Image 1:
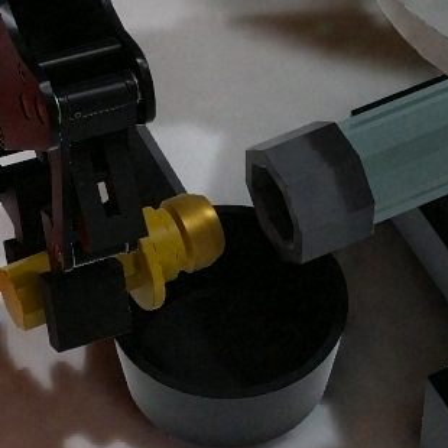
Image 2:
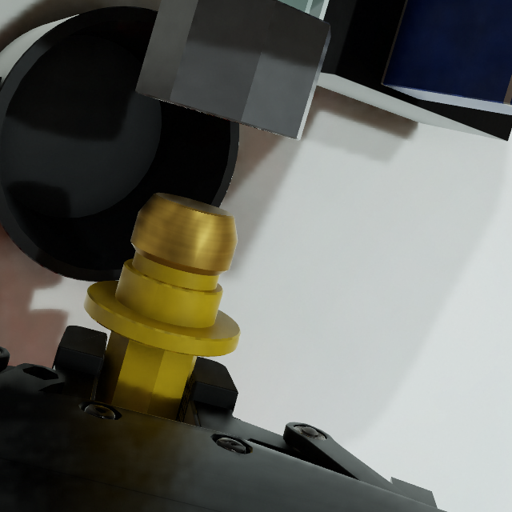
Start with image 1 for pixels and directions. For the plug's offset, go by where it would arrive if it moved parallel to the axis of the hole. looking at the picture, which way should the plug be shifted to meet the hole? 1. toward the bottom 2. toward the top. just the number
1
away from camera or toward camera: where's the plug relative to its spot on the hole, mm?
toward camera, 0.8 mm
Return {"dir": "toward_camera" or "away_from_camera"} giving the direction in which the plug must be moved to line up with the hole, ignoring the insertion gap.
{"dir": "away_from_camera"}
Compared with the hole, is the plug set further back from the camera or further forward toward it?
Further forward
